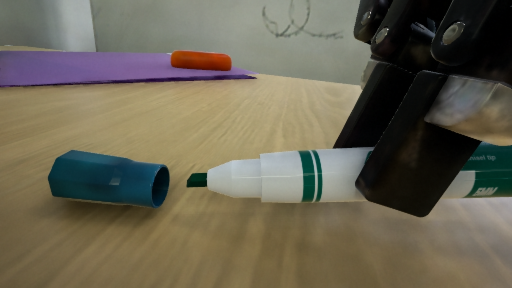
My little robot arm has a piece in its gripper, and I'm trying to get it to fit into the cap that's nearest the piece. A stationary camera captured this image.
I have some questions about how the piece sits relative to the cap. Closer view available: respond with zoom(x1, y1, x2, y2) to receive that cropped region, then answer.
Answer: zoom(130, 100, 300, 270)
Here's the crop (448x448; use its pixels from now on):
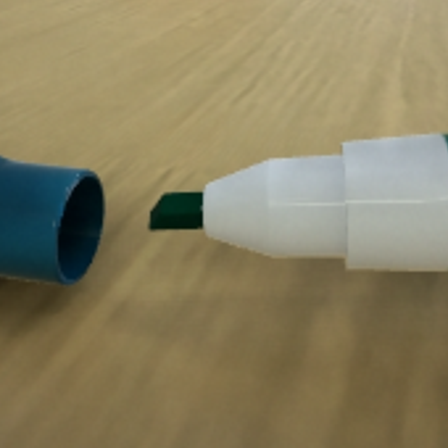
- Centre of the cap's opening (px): (81, 227)
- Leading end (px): (146, 215)
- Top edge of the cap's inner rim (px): (91, 176)
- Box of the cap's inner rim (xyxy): [57, 176, 102, 279]
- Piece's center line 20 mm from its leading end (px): (307, 209)
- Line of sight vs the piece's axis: 77°
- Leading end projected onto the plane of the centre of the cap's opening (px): (81, 207)
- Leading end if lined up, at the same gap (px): (146, 235)

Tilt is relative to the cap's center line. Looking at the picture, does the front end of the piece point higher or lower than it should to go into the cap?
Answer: lower

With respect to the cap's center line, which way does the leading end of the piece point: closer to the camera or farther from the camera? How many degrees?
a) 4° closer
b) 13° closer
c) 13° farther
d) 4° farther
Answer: a

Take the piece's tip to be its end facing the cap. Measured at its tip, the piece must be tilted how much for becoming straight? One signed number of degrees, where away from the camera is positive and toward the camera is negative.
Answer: +4°

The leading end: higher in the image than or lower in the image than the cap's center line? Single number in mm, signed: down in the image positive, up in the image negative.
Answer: -2.4
